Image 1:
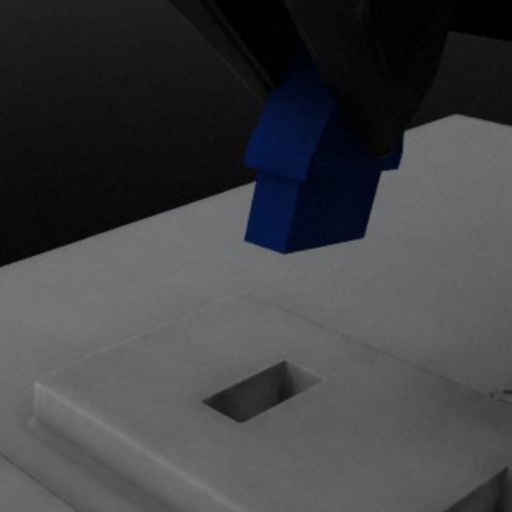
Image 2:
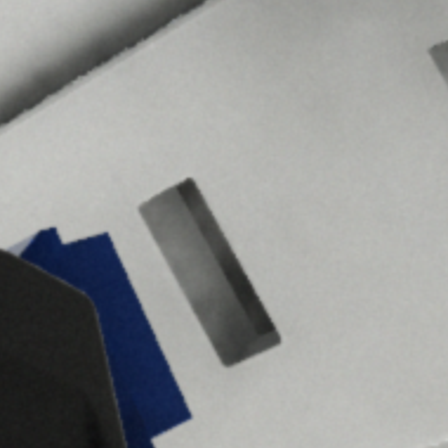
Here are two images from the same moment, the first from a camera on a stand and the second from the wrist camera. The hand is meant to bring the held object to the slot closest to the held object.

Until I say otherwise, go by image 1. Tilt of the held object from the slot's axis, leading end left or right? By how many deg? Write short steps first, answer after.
Leading end at (305,239)
10 mm back along its center line: (323,163)
If it were straight, that would be at (318,166)
The difference has a component of 4.5 px right
At about 8.16 px/mm, that's 4.5 / 8.16 = 0.6 mm
Its back end leans asin(0.6 / 10) = 3° that way, so its leading end points left
=> 3 degrees left

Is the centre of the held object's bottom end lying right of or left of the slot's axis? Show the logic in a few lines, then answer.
Leading end at (305,239), slot at (264,389)
Gap along the axis ≈ 24.6 mm
Pushed straight in, it lands at (277,395)
Its miss has a component of 14.1 px right
Scale that way ≈ 6.99 px/mm
Offset = 14.1 / 6.99 = 2.0 mm
=> Right

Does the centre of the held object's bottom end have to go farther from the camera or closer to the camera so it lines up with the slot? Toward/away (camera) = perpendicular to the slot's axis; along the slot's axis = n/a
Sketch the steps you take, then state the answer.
Image 1: leading end at (305,239), slot at (264,389)
Image 2: leading end at (122,336), slot at (207,272)
Let g be the gap along the axis, d the offset away from image 1's camera, and s the offset to the right in image 1
s ≈ 2.0 mm
In image 1 it looks 20.7 mm out along the axis: 0.86 g + 0.51 d = 20.7
In image 2 it looks 0.0 mm across the axis (down is positive): -0.91 d - 0.42 s = 0.0
Solving: g = 24.6 mm, d = -0.9 mm
=> Farther

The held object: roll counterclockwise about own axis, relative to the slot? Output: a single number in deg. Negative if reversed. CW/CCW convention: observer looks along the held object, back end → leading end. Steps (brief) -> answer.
Across its leading end, its midline runs from (285,232) to (326,245)
Matched to the slot, that would run from (285,232) to (325,245)
So it's rolled about 0°
=> 0

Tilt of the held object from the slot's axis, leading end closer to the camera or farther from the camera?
Closer
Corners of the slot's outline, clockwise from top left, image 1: (200,401), (285,359), (326,378), (241,423)
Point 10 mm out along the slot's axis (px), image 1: (274,330)
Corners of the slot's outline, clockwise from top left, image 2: (135,205), (190,175), (283,342), (224,368)
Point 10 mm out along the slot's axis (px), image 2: (169,300)
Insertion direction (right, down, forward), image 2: [0.49, -0.16, 0.86]
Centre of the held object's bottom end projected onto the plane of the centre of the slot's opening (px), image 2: (223,261)

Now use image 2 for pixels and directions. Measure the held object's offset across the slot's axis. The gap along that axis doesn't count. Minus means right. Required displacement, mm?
1.7 mm

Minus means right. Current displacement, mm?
-1.7 mm
